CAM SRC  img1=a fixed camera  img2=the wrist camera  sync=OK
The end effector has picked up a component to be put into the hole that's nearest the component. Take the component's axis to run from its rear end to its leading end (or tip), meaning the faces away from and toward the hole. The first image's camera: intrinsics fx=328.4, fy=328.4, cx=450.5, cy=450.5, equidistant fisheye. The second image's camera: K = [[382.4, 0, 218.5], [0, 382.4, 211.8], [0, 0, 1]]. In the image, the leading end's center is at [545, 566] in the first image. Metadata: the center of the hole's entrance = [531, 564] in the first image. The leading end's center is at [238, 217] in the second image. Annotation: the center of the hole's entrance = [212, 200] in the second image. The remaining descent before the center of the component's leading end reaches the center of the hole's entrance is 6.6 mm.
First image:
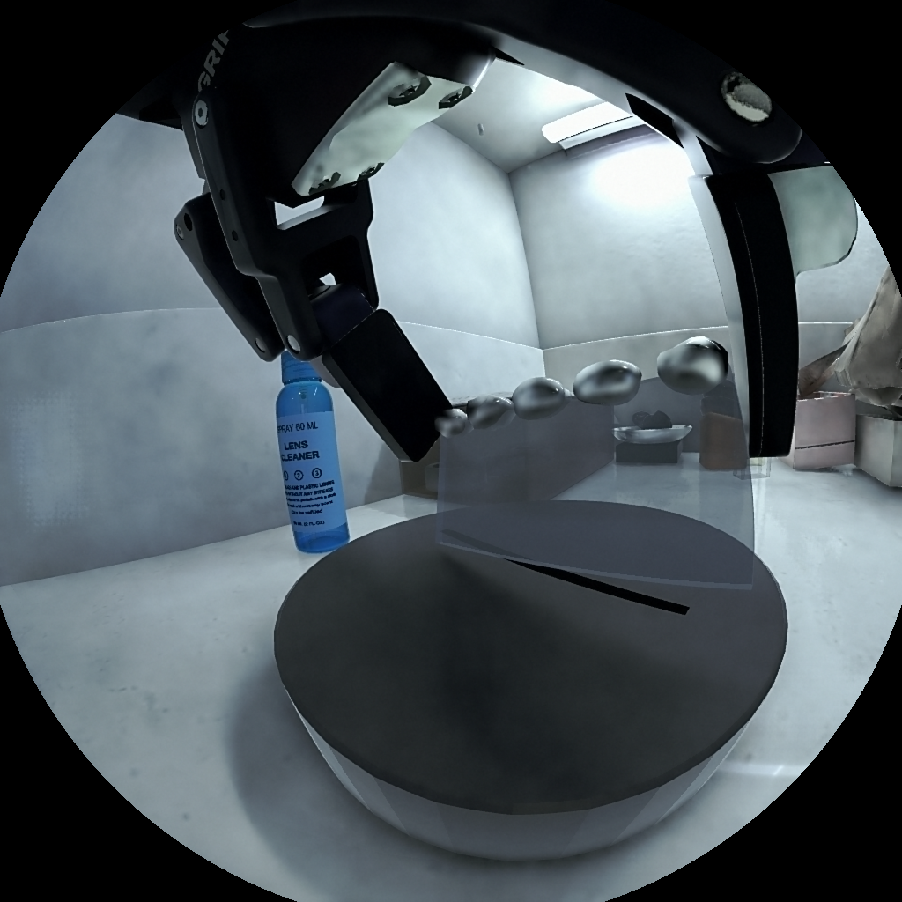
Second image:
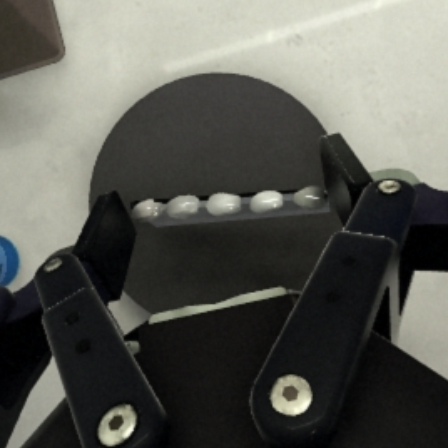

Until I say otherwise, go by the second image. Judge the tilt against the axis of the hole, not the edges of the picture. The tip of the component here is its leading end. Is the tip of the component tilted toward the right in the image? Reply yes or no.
yes

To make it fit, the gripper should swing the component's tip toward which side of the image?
Left
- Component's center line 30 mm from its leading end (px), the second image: [222, 204]

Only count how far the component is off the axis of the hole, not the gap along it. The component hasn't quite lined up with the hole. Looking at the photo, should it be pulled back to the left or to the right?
It should be pulled back to the left.

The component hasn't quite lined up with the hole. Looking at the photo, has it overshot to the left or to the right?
It has overshot to the right.
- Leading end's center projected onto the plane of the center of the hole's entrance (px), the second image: [239, 218]

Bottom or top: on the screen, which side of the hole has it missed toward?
bottom
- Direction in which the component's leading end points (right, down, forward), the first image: [0.05, 1.00, -0.08]
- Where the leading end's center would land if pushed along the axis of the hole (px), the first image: [545, 595]
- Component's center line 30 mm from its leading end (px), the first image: [538, 410]
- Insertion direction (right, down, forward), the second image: [0.11, 0.04, 0.99]

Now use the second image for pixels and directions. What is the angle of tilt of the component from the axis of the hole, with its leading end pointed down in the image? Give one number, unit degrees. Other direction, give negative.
7.3

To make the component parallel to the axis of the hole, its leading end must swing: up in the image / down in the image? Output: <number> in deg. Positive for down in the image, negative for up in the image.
-7.3
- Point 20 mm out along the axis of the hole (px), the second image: [206, 196]
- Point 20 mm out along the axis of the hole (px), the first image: [529, 483]

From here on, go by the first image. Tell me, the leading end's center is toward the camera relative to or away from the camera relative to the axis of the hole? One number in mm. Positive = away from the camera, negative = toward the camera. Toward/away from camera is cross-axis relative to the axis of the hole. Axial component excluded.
-14

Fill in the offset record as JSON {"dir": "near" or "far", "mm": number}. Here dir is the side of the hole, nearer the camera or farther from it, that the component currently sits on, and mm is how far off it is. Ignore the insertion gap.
{"dir": "near", "mm": 14}
